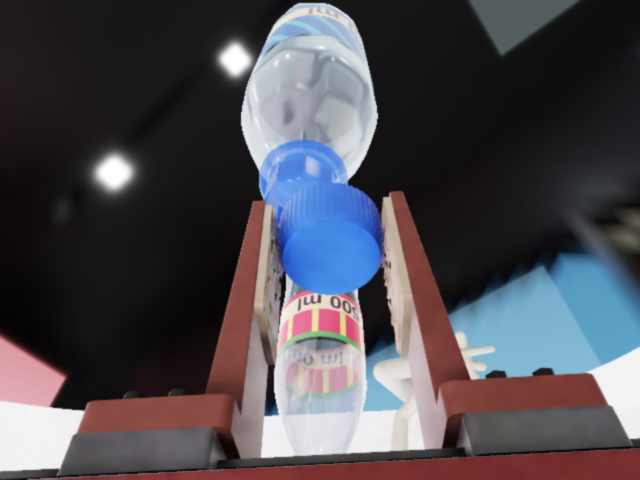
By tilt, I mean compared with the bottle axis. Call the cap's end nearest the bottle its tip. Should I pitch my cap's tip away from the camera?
Yes.
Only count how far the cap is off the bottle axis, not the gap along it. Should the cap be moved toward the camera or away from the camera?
away from the camera
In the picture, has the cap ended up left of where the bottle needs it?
No
